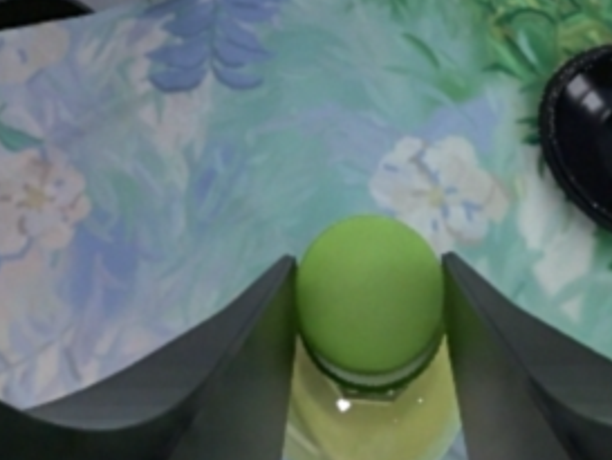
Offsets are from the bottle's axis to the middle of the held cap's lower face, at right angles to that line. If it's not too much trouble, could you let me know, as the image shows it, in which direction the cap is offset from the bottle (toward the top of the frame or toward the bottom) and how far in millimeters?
Toward the top of the frame, 5 mm
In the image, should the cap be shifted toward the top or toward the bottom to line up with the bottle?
Toward the bottom
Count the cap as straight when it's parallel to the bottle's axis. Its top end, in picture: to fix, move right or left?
right
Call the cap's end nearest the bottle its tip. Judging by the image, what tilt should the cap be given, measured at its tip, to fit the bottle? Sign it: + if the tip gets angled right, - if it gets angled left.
-4°
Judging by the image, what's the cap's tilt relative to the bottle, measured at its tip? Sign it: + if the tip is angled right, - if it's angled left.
4°
